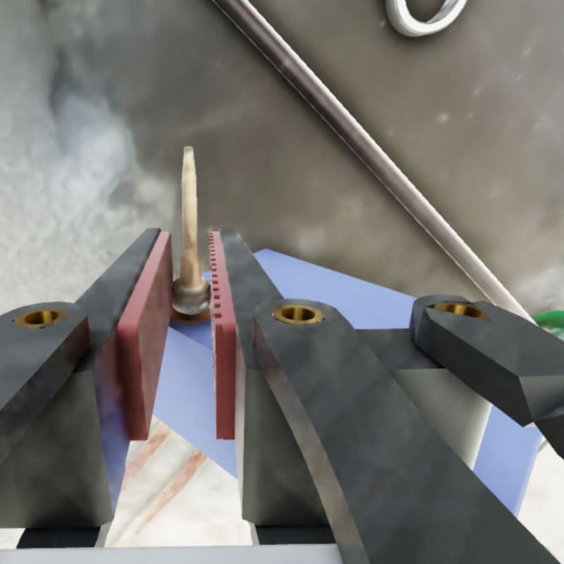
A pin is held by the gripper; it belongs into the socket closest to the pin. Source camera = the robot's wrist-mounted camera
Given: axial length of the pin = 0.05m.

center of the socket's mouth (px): (190, 310)
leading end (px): (191, 307)
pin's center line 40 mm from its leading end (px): (189, 186)
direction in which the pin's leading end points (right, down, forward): [-0.01, 0.76, 0.65]
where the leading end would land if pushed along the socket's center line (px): (191, 318)
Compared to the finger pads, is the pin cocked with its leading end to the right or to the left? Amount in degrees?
left, 1 deg
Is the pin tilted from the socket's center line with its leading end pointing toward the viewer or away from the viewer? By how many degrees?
away, 11 deg
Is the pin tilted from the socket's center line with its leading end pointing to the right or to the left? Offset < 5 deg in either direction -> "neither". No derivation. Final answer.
neither
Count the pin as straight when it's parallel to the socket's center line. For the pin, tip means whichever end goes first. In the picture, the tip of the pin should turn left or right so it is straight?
left
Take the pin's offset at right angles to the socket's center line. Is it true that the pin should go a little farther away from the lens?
Yes
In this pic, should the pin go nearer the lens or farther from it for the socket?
Farther
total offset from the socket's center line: 5 mm
